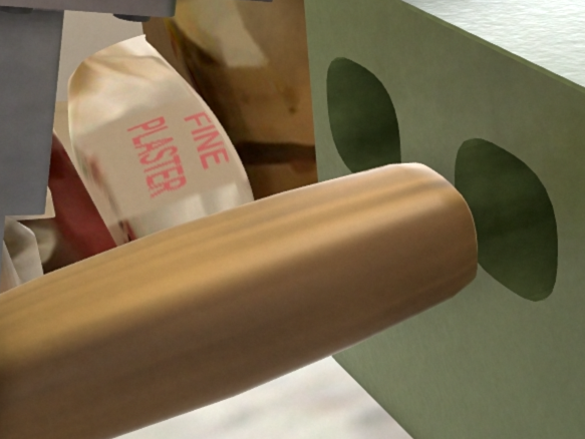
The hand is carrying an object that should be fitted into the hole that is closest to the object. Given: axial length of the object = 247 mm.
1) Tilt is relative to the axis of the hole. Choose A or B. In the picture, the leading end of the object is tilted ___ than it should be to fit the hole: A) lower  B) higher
B
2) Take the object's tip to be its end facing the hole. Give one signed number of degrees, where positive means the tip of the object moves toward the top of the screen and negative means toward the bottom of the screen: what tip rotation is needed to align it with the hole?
-3
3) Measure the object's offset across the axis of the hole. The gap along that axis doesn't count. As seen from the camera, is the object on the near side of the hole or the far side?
near
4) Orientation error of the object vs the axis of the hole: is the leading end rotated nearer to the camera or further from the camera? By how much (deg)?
4° nearer
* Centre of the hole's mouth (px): (503, 219)
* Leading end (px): (448, 219)
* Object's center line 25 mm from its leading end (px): (314, 268)
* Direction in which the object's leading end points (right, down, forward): [0.85, -0.31, 0.42]
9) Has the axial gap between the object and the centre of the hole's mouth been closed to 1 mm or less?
No
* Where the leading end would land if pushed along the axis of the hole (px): (504, 202)
